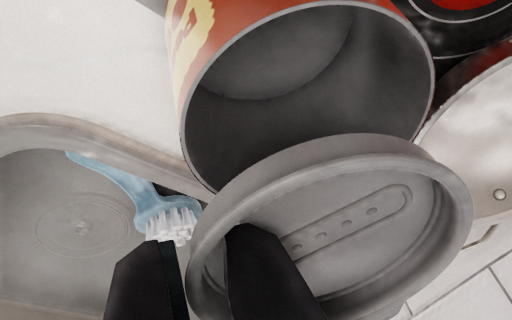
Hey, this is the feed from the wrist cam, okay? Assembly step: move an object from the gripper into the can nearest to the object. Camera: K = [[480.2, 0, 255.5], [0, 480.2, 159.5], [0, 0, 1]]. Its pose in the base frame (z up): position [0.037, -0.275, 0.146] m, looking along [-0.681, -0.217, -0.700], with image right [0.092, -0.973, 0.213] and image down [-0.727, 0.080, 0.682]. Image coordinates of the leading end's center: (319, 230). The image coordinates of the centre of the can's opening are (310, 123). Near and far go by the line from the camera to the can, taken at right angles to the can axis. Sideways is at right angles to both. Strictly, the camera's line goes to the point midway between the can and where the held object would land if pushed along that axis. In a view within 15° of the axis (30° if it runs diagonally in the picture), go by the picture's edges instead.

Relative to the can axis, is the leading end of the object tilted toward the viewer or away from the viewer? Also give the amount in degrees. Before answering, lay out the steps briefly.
If it were straight, the object would be seen about 56° from end-on
It's seen about 56° from end-on
Its back end leans 56 - 56 = 0°
So: 0°

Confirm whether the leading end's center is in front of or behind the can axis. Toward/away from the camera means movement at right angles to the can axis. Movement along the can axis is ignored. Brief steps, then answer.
Leading end at (319, 230), can at (310, 123)
Gap along the axis ≈ 22.1 mm
Pushed straight in, it lands at (294, 166)
Its miss has a component of 32.9 px away from the viewer
Scale that way ≈ 2.68 px/mm
Offset = 32.9 / 2.68 = 12.3 mm
So: behind

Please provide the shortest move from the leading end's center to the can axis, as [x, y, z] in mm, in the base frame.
[14.7, -2.1, 0.0]

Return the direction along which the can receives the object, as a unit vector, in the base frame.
[0.00, 0.00, -1.00]

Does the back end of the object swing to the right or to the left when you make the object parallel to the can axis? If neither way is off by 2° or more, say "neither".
neither

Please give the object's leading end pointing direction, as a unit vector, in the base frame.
[-0.01, 0.01, -1.00]

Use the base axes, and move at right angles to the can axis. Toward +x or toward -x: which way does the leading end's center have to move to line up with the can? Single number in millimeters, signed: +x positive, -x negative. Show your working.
Move to the right ≈ 8.3 mm, along [0.43, -0.90, 0.00]
Move away from the viewer ≈ -12.3 mm, along [-0.90, -0.43, 0.00]
x: 8.3 × 0.43 + -12.3 × -0.9 = 14.6 mm
So: 14.6

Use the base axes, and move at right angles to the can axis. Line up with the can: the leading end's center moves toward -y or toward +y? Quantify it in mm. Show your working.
Move to the right ≈ 8.3 mm, along [0.43, -0.90, 0.00]
Move away from the viewer ≈ -12.3 mm, along [-0.90, -0.43, 0.00]
y: 8.3 × -0.9 + -12.3 × -0.43 = -2.2 mm
So: 2.2 mm -y
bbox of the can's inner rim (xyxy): [184, 4, 429, 207]
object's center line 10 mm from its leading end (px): (333, 265)
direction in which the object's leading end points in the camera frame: [-0.22, -0.68, 0.70]
